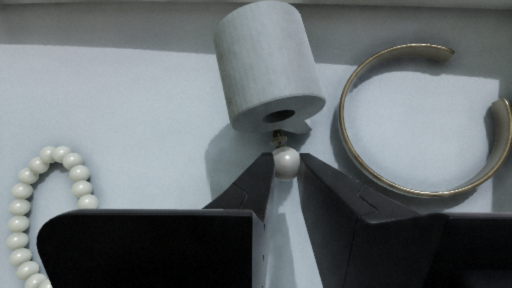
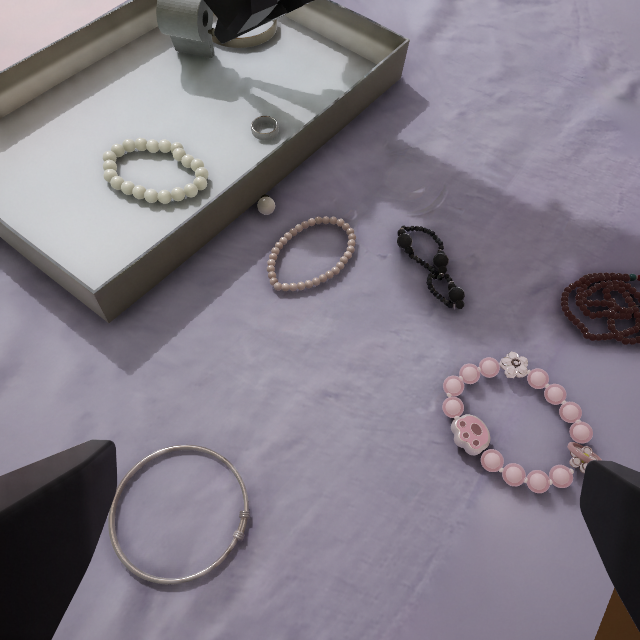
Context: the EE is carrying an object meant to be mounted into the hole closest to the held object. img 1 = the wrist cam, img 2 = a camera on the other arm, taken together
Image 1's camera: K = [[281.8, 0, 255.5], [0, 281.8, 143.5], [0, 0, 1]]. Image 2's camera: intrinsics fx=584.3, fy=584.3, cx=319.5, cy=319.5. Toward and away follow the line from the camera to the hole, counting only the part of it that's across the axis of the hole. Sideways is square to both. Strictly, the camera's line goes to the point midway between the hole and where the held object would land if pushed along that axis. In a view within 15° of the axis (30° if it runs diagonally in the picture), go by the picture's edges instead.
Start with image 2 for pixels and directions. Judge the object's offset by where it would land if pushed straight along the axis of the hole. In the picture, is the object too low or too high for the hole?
It's too low in the picture.
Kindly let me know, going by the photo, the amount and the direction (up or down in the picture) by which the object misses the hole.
Down, 9.4 mm
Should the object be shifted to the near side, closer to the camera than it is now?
Yes
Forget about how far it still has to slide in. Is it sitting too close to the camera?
No
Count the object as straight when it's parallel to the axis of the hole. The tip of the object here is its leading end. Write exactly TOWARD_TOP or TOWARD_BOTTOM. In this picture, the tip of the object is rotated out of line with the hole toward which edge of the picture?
TOWARD_BOTTOM
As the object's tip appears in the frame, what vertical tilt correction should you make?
Tip tilted up
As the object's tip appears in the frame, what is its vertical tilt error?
Tip tilted down
